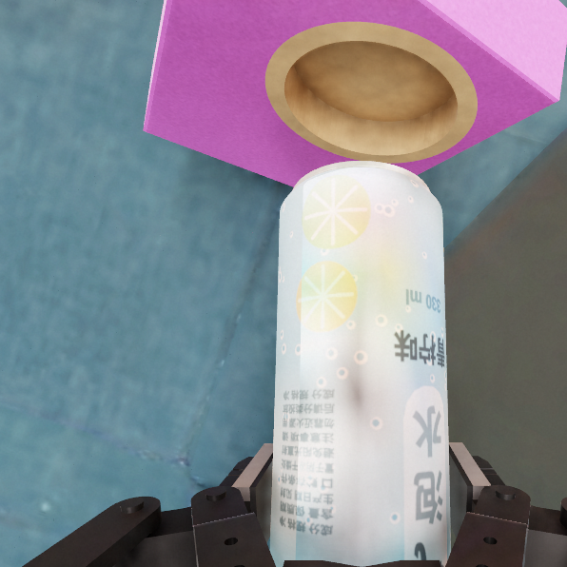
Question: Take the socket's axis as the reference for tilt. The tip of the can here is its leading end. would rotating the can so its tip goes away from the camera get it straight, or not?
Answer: no
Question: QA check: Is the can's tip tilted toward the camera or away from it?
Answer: The tip is tilted 7° away from the camera.
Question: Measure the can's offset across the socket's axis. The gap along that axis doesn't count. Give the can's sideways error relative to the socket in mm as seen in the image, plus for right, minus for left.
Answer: +1 mm
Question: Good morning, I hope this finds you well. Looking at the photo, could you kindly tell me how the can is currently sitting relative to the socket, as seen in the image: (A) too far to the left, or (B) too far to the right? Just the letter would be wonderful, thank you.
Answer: B
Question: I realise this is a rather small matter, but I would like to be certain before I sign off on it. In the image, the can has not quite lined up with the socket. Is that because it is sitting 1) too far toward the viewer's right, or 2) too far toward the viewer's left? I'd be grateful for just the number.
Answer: 1
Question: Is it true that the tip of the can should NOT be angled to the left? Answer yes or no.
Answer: yes
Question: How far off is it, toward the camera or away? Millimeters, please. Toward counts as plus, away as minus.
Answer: +3 mm
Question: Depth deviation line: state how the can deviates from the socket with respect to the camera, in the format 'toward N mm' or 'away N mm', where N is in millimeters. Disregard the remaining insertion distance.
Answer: toward 3 mm
